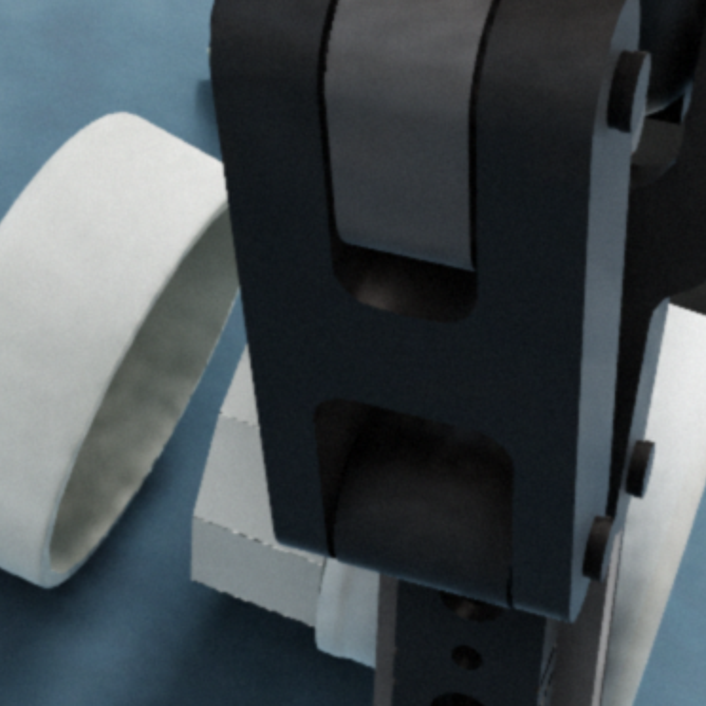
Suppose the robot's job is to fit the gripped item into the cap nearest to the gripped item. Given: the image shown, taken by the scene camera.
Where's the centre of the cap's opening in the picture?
(158, 382)
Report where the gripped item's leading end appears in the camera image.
(275, 394)
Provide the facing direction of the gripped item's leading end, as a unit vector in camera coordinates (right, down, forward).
[-0.93, -0.31, 0.18]
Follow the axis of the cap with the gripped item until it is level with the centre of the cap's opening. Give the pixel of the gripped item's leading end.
(176, 344)
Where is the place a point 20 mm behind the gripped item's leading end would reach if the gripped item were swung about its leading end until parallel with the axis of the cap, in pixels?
(430, 472)
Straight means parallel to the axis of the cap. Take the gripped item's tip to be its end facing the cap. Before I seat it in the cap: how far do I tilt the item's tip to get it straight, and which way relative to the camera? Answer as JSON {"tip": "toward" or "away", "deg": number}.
{"tip": "toward", "deg": 5}
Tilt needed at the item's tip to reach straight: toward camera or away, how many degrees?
Toward, 5°
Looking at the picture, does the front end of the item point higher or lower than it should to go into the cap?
lower
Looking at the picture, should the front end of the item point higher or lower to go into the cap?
higher
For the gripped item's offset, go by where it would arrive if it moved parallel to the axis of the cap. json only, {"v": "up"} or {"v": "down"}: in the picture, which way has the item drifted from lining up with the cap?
{"v": "up"}
